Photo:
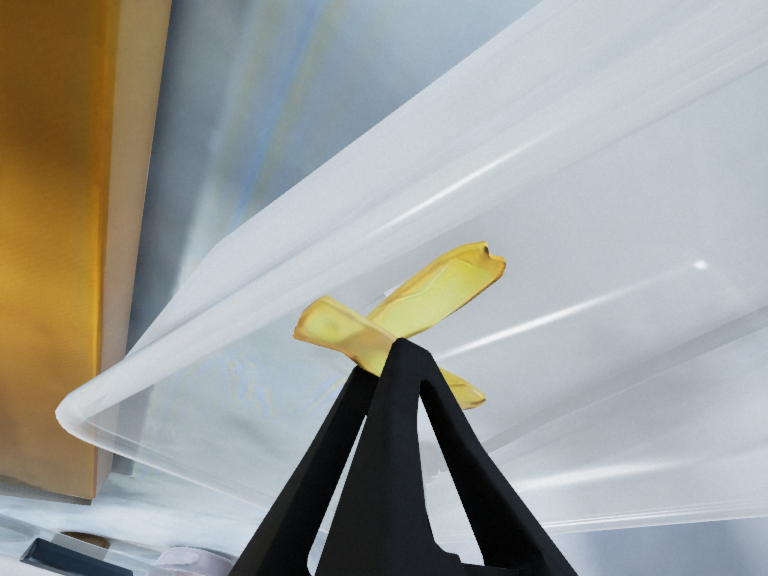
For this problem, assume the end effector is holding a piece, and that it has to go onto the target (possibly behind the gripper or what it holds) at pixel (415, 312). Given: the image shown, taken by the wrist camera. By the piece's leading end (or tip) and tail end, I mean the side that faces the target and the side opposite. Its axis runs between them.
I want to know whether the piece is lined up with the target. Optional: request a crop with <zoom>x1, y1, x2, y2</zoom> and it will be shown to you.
<zoom>220, 150, 570, 500</zoom>
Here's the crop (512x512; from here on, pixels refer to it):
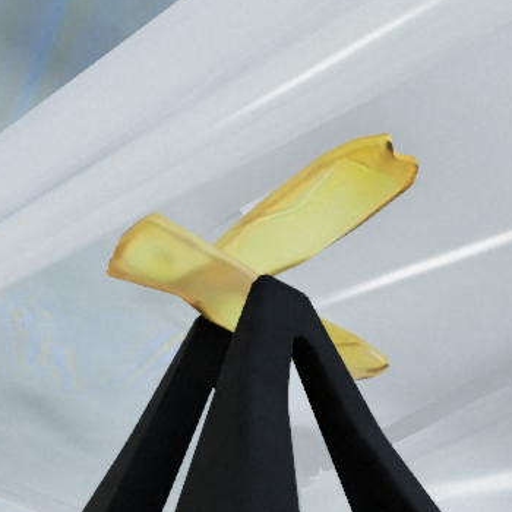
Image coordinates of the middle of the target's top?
(286, 237)
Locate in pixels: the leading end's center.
(262, 313)
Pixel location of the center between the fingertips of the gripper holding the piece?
(250, 305)
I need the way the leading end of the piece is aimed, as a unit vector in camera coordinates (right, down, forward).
[0.03, -0.70, 0.71]
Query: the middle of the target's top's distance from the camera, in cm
14.3 cm
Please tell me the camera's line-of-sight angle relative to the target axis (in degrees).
48
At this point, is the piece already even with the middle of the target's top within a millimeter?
no
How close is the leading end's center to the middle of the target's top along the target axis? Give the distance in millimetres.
22 mm
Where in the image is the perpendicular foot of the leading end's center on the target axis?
(287, 307)
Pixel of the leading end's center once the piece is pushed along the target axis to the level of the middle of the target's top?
(264, 243)
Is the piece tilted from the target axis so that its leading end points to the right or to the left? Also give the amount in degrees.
1° left
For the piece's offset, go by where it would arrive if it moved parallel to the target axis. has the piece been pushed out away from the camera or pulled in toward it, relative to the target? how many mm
pushed out away from the camera, 3 mm
